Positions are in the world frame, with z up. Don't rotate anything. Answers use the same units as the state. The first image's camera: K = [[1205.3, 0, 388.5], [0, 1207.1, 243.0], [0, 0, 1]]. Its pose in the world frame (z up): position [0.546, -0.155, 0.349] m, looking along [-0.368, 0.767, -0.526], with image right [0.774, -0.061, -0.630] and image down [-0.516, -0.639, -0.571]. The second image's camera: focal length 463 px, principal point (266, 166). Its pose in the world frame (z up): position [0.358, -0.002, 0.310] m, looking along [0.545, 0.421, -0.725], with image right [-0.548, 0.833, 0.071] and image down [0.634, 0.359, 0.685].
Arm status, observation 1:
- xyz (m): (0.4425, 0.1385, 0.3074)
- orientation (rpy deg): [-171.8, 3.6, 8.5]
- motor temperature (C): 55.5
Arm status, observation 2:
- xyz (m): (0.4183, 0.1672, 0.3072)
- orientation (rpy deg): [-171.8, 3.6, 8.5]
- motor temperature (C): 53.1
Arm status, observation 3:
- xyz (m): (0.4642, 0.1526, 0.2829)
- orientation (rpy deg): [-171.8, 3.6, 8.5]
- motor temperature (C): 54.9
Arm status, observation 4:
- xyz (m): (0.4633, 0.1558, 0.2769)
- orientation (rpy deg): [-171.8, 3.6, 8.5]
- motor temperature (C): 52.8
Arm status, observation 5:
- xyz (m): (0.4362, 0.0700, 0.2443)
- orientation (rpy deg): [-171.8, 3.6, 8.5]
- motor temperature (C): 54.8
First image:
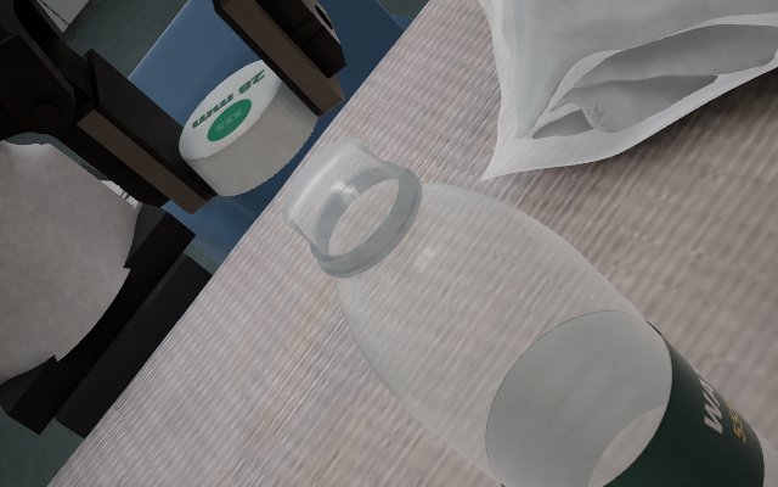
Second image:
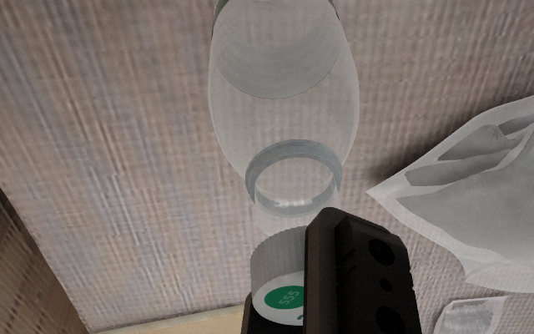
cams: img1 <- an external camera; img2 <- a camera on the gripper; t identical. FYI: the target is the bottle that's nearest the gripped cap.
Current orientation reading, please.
[-171.8, 3.6, 8.5]
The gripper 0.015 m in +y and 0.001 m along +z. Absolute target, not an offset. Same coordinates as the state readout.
(0.4362, 0.0850, 0.2453)
